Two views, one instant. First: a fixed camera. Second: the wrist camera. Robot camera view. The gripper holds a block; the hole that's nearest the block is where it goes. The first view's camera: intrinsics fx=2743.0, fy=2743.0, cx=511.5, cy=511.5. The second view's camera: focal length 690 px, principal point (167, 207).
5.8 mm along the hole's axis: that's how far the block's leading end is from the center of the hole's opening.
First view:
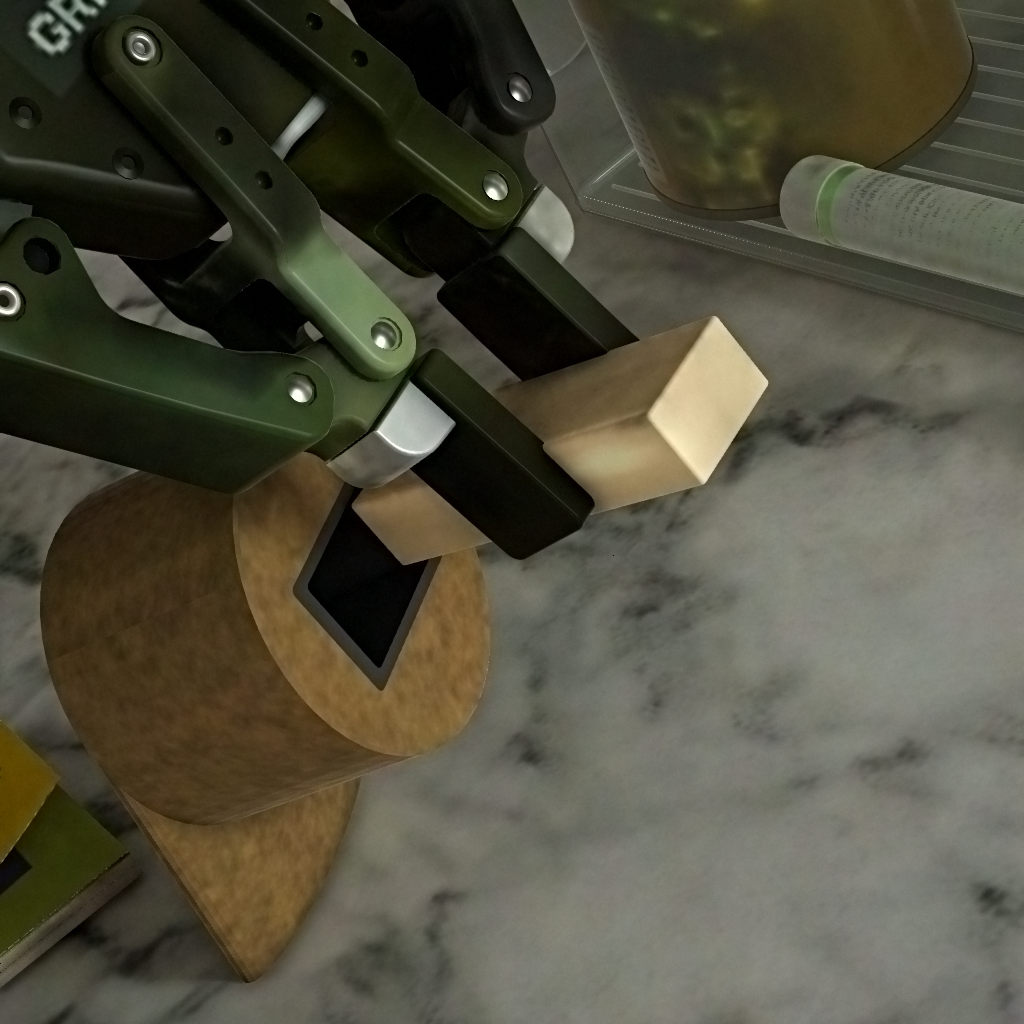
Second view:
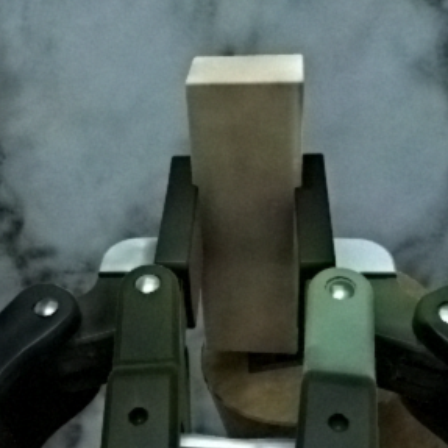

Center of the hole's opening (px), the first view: (370, 572)
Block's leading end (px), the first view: (409, 490)
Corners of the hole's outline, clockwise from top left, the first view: (360, 476), (429, 557), (379, 670), (306, 588)
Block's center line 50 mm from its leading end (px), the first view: (596, 433)
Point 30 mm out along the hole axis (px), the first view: (501, 518)
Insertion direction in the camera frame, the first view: [-0.76, 0.31, 0.56]
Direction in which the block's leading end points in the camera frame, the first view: [-0.64, 0.18, 0.75]
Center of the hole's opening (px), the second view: (313, 331)
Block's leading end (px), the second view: (252, 333)
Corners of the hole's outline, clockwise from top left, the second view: (261, 317), (364, 298), (373, 347), (260, 365)
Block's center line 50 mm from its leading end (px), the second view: (248, 175)
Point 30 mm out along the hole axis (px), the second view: (286, 242)
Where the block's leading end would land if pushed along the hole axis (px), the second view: (257, 349)
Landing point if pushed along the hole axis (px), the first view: (385, 500)
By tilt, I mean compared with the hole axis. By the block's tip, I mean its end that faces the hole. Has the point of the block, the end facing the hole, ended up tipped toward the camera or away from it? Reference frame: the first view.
Away from it
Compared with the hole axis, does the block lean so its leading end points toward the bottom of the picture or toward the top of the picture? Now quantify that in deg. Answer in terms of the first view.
Up, 4°
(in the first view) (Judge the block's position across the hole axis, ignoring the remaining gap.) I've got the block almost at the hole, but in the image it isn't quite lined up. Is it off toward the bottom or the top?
top
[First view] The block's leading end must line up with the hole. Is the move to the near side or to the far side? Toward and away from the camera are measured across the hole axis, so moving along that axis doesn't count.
Near side
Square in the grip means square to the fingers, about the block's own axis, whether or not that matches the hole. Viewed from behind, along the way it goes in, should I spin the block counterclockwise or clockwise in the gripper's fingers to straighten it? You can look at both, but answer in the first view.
counterclockwise
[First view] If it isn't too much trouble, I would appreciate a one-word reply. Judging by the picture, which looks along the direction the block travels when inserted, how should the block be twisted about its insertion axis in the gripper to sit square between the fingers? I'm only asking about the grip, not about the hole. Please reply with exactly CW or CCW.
CCW
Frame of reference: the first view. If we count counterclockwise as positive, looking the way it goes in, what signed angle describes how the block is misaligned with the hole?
-2°
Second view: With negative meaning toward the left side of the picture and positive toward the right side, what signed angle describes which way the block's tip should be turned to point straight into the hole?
+14°
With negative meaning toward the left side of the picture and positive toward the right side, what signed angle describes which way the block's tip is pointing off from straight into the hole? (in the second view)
-14°
